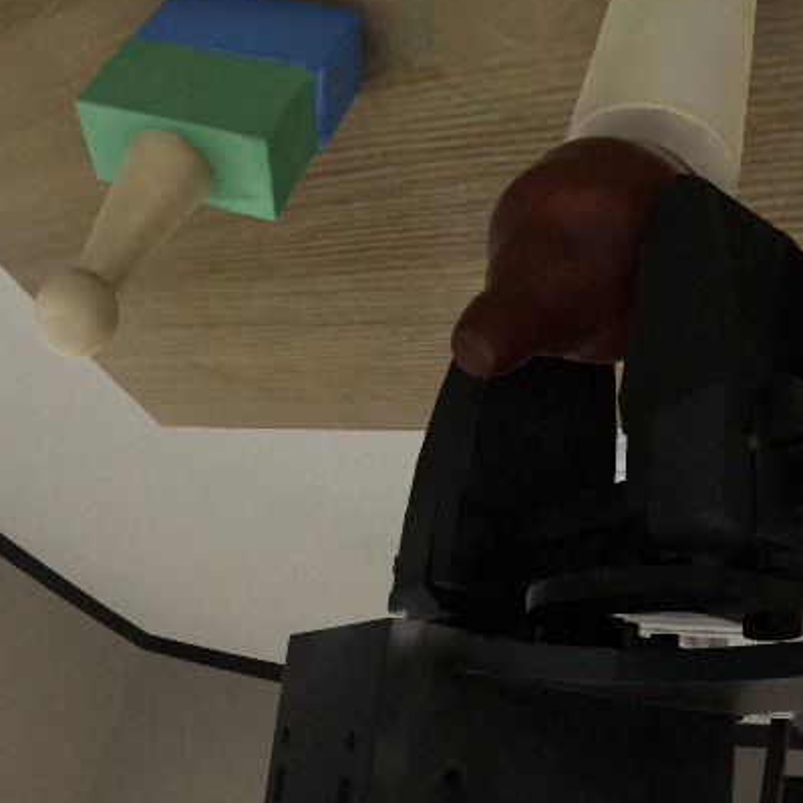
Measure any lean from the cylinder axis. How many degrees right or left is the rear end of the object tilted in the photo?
22° left.
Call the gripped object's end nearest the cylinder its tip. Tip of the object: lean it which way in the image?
Left
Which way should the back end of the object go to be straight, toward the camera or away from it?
Away from the camera, by 16°.
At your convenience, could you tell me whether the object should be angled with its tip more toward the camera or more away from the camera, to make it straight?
Toward
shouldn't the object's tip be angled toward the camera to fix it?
yes
